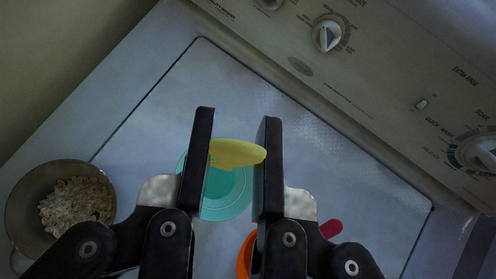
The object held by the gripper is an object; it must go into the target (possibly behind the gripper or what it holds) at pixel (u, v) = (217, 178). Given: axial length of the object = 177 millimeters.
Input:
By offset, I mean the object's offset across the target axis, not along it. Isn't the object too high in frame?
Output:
Yes
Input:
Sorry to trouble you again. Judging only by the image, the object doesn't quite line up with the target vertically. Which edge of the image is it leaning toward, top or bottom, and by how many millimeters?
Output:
Top, 8 mm
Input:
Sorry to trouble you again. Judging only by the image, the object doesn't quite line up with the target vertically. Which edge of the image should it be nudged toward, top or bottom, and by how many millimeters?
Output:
Bottom, 8 mm
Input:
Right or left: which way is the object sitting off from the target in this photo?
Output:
right
